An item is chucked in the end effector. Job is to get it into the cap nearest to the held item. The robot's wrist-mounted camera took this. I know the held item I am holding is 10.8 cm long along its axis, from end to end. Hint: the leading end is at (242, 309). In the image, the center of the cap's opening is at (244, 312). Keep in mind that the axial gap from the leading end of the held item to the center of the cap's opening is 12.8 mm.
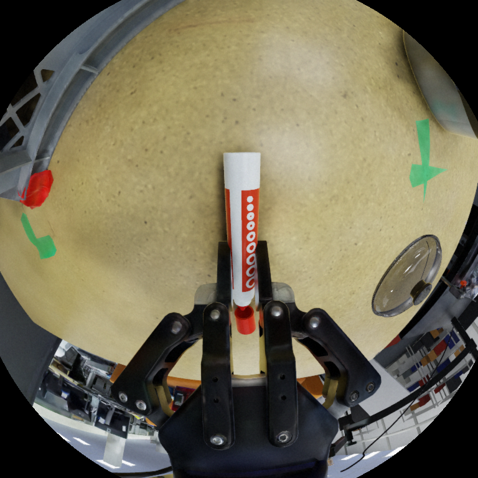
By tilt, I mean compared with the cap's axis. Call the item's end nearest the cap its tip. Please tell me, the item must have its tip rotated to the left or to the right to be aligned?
To the right.
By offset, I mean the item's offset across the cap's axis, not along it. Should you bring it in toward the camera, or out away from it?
Out away from it
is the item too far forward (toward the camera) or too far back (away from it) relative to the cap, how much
too far forward, 7.0 mm
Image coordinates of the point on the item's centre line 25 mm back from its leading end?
(242, 285)
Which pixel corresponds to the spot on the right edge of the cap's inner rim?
(251, 310)
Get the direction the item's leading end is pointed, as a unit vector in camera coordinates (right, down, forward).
[0.01, 0.89, 0.47]
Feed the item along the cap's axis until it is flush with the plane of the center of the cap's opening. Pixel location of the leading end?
(244, 318)
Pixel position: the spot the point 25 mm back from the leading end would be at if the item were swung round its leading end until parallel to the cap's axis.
(238, 285)
